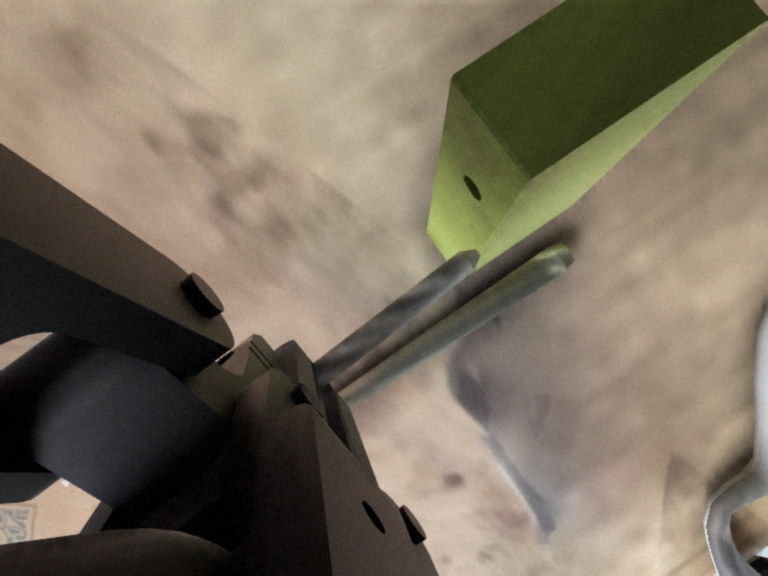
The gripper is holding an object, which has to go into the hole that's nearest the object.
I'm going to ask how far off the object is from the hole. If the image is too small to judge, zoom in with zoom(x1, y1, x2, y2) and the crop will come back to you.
zoom(310, 130, 520, 340)
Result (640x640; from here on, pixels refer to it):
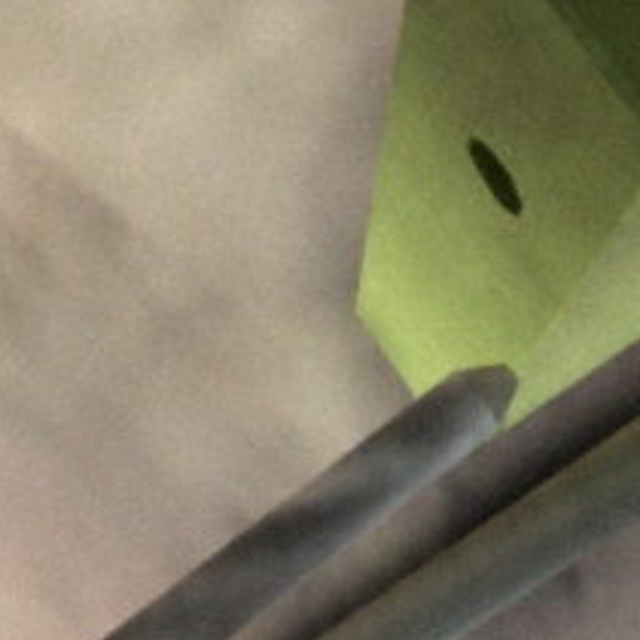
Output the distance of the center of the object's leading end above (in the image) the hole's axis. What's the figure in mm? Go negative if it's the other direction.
-11.4
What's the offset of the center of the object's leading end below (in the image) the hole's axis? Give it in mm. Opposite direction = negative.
11.4
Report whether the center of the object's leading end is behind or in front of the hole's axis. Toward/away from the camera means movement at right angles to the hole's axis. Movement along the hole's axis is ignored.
Behind
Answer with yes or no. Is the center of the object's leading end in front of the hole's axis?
No
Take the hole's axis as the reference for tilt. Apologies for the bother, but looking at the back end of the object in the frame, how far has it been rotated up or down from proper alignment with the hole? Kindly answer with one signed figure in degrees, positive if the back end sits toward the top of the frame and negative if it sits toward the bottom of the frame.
-3°
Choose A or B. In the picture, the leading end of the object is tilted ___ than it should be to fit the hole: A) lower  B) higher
B
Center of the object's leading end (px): (510, 374)
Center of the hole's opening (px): (494, 176)
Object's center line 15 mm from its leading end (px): (335, 509)
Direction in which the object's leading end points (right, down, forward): [0.79, -0.61, 0.06]
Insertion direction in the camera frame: [0.83, -0.56, 0.04]
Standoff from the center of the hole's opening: 5.0 mm
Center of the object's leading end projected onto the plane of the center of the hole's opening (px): (571, 333)
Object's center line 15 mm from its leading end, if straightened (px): (327, 498)
